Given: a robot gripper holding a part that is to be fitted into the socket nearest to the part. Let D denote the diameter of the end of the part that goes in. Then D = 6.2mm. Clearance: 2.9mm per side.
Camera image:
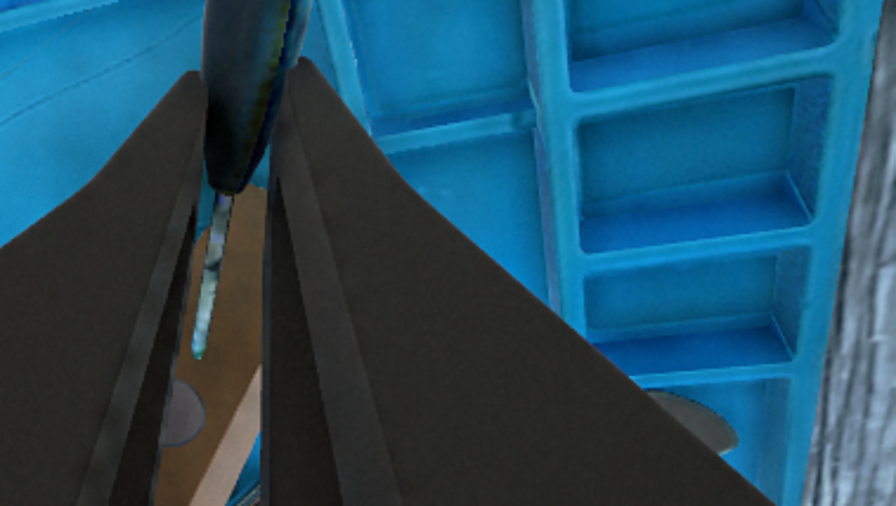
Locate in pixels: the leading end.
(196, 357)

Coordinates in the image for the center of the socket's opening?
(165, 410)

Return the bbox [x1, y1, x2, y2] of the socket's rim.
[129, 378, 202, 444]

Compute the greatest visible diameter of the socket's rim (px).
75

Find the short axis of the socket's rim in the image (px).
65

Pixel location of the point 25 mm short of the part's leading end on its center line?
(218, 234)

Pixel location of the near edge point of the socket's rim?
(159, 443)

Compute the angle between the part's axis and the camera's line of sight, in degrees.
39

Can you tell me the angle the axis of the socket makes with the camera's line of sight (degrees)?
35

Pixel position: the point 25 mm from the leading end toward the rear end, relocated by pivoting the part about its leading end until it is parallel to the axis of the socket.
(220, 237)

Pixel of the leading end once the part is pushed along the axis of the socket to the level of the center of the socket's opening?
(184, 418)

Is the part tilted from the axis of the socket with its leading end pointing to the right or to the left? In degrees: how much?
1 degree right

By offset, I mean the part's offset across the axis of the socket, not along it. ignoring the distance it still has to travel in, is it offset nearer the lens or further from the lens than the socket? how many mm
nearer the lens, 0.7 mm
